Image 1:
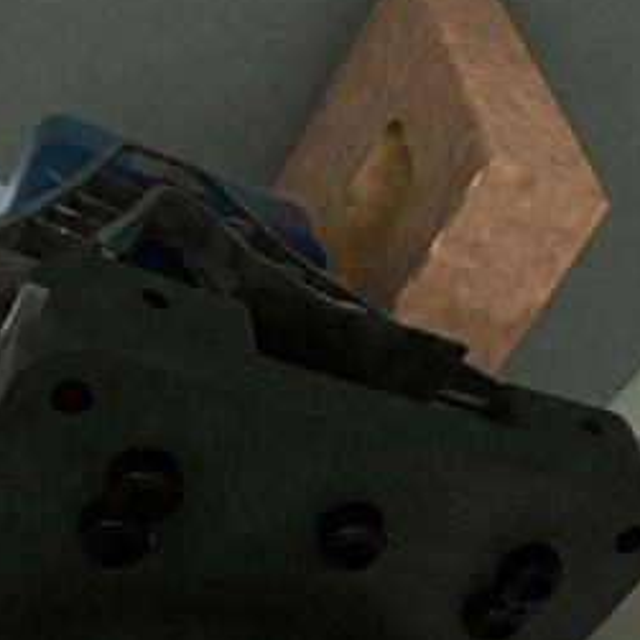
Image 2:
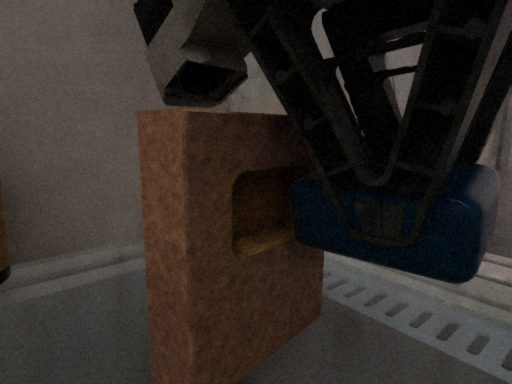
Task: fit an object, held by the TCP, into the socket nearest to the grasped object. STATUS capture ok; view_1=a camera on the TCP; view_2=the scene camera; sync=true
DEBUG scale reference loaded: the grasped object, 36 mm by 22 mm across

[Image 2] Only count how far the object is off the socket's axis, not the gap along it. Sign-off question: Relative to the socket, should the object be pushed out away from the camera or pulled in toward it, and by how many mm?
In toward the camera, 17 mm
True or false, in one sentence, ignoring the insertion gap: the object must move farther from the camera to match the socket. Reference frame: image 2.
False, it must not move farther from the camera.
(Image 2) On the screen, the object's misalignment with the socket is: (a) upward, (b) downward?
(a) upward
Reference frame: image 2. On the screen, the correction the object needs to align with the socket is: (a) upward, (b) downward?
(b) downward
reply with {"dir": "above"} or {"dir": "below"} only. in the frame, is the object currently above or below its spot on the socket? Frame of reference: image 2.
{"dir": "above"}
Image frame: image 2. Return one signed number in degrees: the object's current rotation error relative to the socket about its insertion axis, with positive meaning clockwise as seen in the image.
-9
